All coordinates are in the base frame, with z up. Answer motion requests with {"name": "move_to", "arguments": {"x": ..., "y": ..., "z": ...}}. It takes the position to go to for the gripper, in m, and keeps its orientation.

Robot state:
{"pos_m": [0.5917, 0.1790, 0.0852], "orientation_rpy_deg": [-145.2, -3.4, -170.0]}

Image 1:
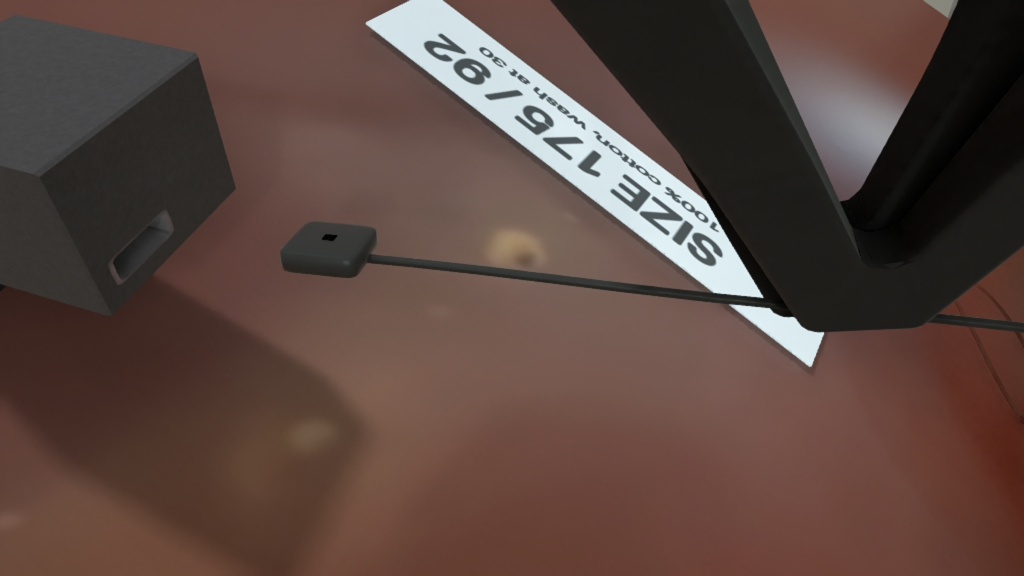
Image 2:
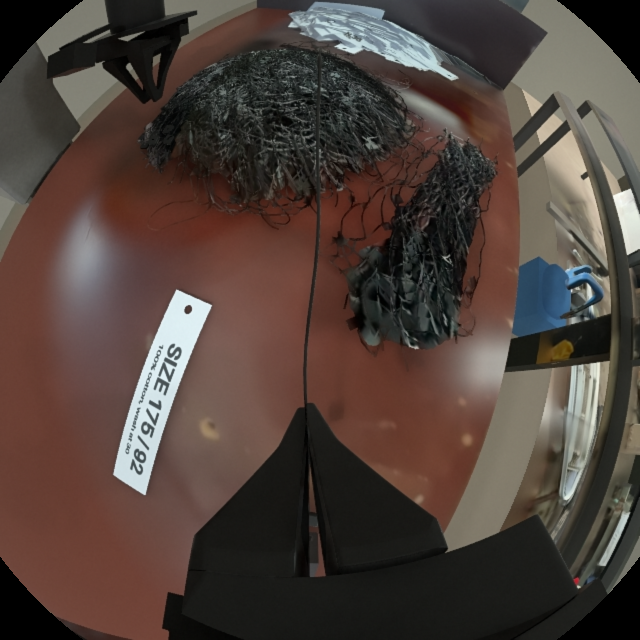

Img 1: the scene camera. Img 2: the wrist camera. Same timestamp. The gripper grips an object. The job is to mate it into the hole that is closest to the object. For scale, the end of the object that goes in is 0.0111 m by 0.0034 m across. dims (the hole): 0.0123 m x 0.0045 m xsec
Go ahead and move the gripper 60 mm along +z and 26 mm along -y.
{"name": "move_to", "arguments": {"x": 0.5917, "y": 0.1530, "z": 0.1452}}
